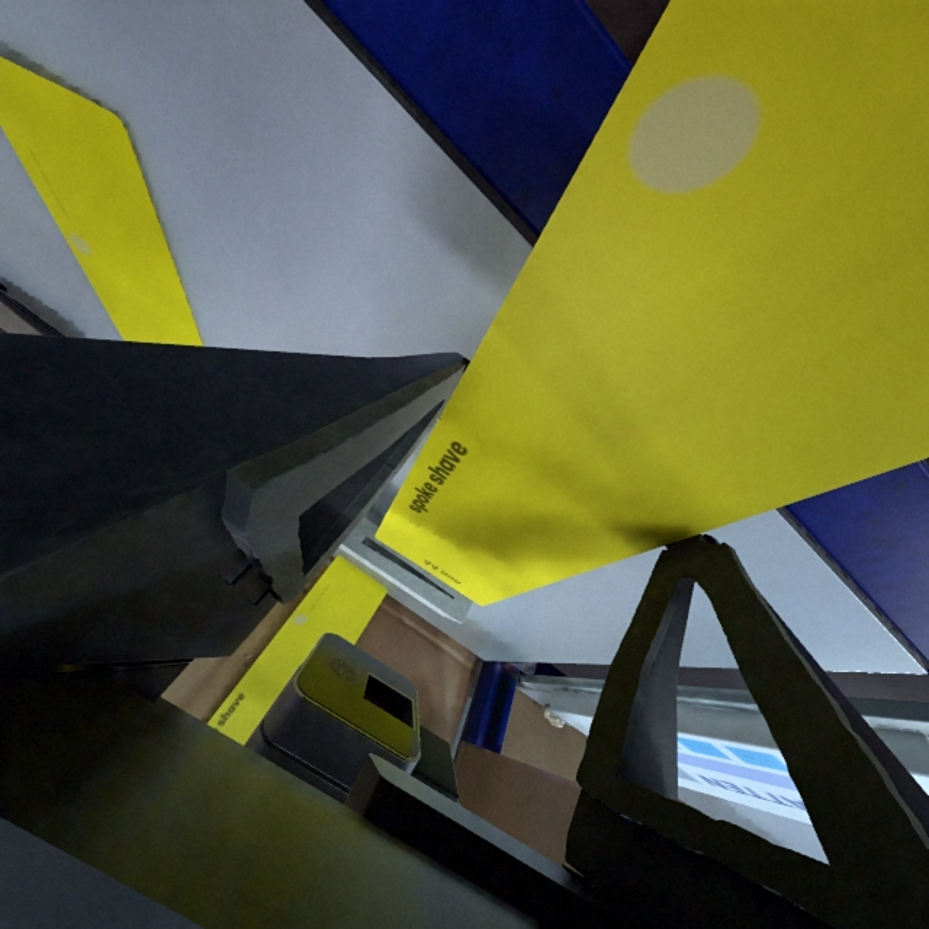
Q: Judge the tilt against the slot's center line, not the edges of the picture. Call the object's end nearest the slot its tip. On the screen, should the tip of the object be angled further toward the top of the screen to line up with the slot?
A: Yes
